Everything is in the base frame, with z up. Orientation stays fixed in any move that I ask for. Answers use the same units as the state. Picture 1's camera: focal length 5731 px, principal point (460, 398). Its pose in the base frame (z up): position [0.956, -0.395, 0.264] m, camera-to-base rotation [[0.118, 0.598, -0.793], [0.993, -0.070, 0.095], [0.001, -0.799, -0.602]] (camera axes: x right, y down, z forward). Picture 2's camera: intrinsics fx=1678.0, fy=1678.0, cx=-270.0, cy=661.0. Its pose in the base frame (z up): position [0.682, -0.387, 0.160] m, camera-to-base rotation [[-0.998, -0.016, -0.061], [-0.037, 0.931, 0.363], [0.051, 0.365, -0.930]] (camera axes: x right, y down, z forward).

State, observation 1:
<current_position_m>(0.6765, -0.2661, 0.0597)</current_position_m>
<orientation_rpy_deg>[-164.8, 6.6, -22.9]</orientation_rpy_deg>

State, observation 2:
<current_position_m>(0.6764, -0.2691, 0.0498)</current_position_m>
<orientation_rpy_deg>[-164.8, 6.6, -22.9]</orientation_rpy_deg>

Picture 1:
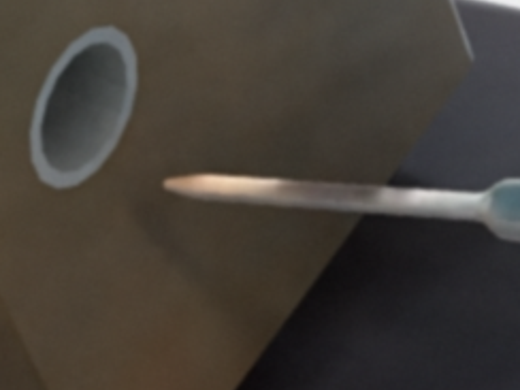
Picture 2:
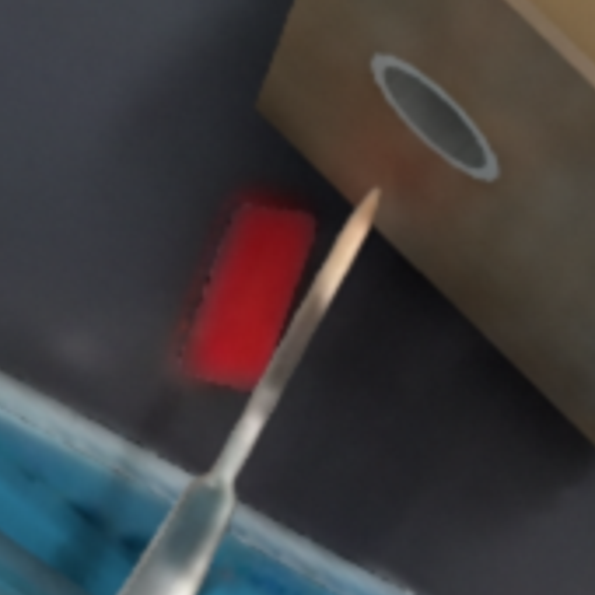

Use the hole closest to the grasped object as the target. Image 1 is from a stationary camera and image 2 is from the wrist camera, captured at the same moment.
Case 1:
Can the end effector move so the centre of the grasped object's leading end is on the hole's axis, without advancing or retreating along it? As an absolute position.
(0.6790, -0.2715, 0.0566)

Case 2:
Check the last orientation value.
[-164.8, 6.6, -22.9]
